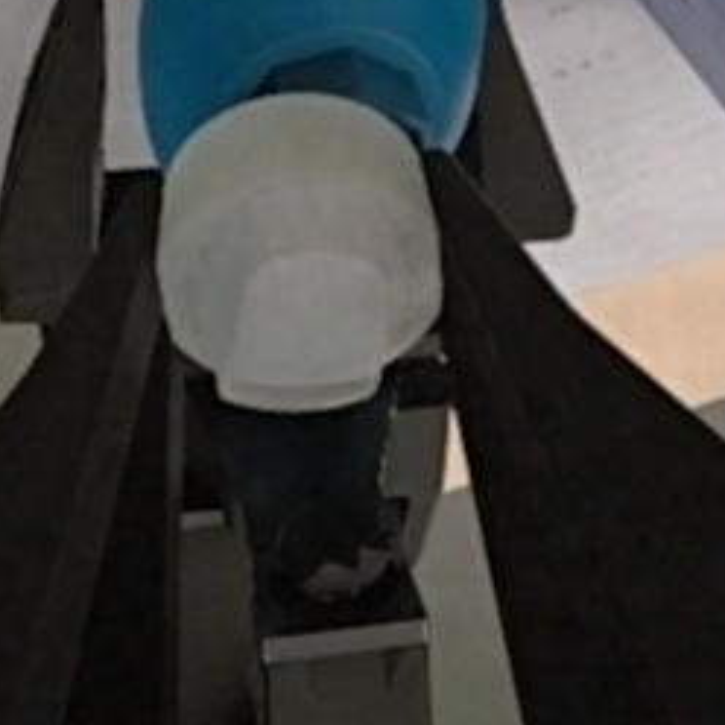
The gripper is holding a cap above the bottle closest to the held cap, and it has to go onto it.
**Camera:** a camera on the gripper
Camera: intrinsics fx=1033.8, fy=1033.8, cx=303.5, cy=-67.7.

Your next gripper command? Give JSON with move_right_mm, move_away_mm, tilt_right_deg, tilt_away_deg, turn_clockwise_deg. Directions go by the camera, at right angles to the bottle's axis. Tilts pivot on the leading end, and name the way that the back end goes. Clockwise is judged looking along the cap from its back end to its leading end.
{"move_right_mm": 6.2, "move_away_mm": 2.5, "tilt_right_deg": 4, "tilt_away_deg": 0, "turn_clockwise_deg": 0}
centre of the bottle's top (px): x=342, y=180
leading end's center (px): x=295, y=198
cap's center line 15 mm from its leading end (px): x=303, y=296
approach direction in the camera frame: [-0.13, -0.47, 0.87]
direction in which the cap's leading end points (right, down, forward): [-0.06, -0.49, 0.87]

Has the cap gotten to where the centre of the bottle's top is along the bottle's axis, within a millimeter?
no
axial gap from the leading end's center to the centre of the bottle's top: 4.2 mm
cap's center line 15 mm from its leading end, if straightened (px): x=312, y=295
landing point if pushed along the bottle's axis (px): x=291, y=175
